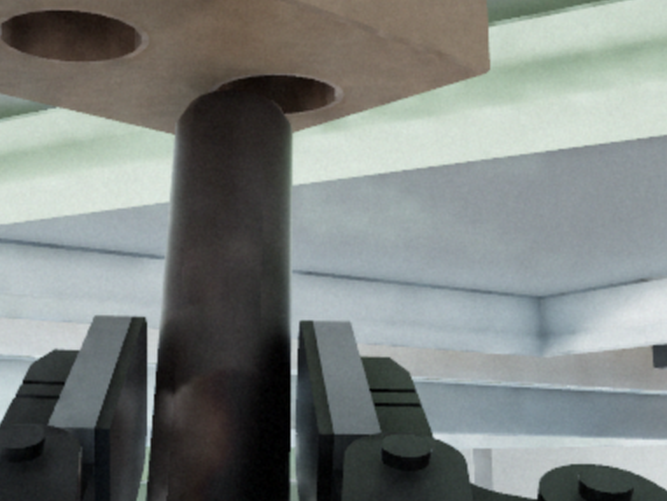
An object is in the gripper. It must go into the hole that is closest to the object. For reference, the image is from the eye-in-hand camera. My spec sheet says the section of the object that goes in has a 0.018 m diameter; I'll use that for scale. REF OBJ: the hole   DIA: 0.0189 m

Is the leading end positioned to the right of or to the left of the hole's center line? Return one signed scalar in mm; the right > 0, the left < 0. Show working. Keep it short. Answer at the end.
Leading end at (234, 115), hole at (275, 95)
Gap along the axis ≈ 3.4 mm
Pushed straight in, it lands at (234, 94)
Its miss has a component of 41.1 px to the left
Scale that way ≈ 6.51 px/mm
Offset = 41.1 / 6.51 = 6.3 mm
So: -6.3
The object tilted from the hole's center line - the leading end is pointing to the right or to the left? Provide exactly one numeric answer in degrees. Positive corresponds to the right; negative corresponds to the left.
1
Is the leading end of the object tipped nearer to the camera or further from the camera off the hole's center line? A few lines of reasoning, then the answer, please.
If it were straight, the object would be seen about 73° from end-on
It's seen about 60° from end-on
Its rear end leans 73 - 60 = 13° nearer to the camera, so its leading end points further from the camera
So: further
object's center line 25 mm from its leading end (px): (227, 267)
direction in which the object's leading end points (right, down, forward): [0.03, -0.88, 0.47]
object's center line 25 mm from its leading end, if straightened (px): (232, 277)
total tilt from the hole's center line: 13 deg
